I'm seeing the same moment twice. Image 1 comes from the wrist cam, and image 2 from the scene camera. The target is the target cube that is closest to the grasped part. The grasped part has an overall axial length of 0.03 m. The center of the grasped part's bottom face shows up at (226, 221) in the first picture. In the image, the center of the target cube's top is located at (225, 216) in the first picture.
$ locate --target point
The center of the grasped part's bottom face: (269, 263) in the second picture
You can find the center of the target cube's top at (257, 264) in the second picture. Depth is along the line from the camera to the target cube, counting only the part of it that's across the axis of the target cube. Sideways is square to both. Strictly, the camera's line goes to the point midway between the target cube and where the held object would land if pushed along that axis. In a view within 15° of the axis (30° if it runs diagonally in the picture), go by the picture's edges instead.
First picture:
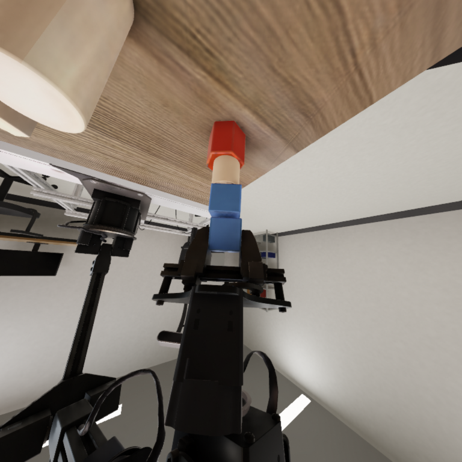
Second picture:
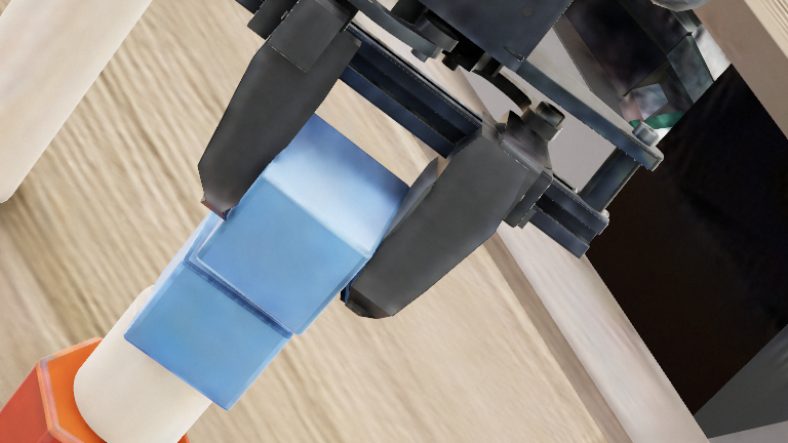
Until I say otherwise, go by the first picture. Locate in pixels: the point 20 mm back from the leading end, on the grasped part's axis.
(225, 241)
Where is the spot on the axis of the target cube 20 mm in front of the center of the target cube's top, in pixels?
(223, 236)
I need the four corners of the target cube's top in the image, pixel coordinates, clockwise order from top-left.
(207, 210), (240, 212), (239, 221), (212, 220)
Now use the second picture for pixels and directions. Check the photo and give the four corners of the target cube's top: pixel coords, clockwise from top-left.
(222, 193), (329, 269), (292, 338), (181, 259)
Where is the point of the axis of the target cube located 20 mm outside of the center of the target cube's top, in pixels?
(303, 208)
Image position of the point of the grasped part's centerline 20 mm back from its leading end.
(315, 209)
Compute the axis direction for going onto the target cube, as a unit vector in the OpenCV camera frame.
[-0.53, 0.62, 0.57]
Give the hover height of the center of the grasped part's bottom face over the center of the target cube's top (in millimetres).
4.2 mm
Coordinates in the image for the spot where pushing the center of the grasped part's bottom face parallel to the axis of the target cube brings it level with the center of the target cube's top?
(259, 275)
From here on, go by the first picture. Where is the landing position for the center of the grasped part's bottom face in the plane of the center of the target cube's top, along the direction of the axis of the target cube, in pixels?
(226, 217)
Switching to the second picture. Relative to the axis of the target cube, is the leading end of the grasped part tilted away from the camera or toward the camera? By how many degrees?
away, 2°
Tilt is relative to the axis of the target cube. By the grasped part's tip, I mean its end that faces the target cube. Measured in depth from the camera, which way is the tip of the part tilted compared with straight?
Away from the camera
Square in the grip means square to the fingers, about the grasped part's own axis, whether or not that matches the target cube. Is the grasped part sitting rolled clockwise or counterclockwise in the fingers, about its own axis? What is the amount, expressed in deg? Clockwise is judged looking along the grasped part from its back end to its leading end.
clockwise, 1°
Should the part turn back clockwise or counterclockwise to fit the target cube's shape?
counterclockwise
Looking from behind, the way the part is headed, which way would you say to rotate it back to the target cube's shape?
Counterclockwise.
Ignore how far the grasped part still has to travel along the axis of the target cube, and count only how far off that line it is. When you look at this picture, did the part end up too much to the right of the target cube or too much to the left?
right
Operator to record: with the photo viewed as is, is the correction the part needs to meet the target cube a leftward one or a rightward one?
Leftward
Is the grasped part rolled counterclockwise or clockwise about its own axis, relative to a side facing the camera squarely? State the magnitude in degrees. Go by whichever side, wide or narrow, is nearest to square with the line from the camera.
counterclockwise, 5°
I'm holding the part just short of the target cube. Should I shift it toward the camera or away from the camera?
I should shift it away from the camera.
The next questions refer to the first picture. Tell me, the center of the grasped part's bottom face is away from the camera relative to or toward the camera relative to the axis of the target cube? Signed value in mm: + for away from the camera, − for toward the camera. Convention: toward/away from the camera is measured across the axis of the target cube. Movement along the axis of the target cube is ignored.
2.4
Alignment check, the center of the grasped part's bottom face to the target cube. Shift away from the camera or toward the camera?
toward
